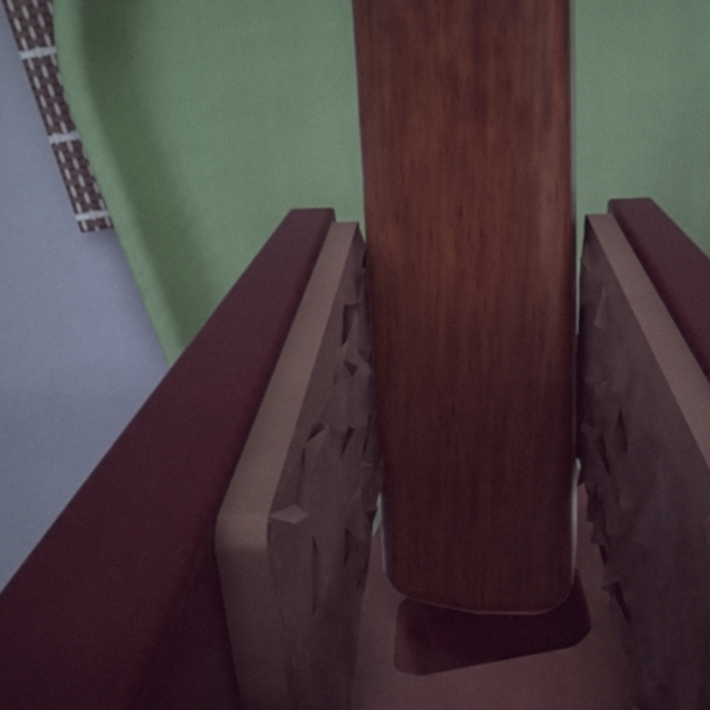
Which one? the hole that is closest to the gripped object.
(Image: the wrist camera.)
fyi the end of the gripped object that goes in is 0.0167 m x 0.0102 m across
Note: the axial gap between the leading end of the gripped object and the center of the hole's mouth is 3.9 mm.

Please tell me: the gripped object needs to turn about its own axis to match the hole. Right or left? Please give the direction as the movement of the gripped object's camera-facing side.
Right

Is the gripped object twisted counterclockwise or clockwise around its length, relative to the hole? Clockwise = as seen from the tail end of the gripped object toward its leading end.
Clockwise

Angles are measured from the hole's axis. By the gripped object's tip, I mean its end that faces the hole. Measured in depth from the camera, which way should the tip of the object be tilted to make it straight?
Toward the camera

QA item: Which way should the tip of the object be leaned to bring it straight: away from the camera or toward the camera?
The tip should be leaned 2° toward the camera.

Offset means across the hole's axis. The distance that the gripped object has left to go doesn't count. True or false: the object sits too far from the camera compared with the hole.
False

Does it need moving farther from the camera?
Yes.

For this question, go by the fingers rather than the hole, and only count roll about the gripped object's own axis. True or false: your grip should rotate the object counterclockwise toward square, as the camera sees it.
True

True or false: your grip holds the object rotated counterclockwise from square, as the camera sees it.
False

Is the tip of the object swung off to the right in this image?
No.

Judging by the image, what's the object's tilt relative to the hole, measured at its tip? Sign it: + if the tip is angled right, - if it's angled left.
-11°

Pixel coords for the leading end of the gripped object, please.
[484, 588]

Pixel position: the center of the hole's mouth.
[490, 617]

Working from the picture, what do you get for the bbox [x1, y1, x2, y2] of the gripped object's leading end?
[405, 557, 562, 625]

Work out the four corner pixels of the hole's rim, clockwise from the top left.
[398, 595], [578, 559], [596, 642], [390, 681]

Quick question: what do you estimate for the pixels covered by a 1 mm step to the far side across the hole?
7.0

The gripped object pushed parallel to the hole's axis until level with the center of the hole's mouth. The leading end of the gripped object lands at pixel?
[493, 621]
